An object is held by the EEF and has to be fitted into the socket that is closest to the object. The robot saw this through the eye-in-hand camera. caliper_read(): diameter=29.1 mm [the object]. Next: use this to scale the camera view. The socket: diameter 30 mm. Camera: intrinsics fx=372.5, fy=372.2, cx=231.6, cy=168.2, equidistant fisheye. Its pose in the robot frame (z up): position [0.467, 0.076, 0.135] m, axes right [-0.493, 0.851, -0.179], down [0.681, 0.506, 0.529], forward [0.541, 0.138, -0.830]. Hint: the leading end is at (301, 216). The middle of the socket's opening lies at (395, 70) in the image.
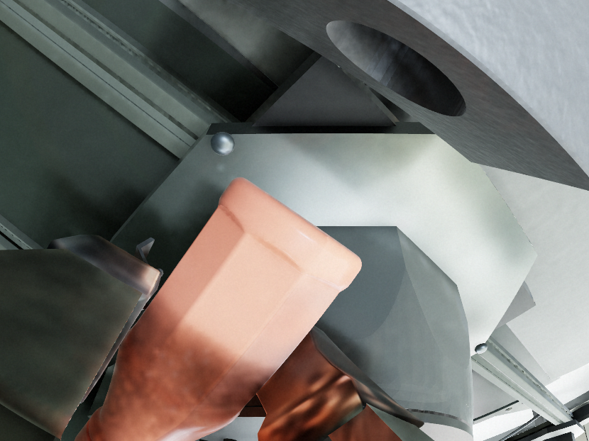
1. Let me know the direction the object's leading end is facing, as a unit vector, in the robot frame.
[-0.85, 0.06, -0.53]
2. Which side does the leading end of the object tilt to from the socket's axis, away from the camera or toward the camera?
away
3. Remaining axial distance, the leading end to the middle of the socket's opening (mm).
32.2 mm
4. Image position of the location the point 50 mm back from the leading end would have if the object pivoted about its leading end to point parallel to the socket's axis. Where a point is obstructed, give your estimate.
(174, 385)
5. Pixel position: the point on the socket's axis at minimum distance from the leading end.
(301, 216)
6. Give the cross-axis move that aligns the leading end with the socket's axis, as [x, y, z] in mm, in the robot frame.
[0.0, 0.0, -0.1]
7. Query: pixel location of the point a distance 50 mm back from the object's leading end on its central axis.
(160, 402)
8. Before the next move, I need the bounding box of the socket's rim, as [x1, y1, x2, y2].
[326, 20, 466, 116]
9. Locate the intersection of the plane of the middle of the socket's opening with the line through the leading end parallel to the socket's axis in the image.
(394, 70)
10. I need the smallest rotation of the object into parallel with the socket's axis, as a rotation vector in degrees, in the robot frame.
[-1, 9, 3]
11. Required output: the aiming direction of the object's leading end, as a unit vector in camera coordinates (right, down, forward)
[0.57, -0.82, -0.01]
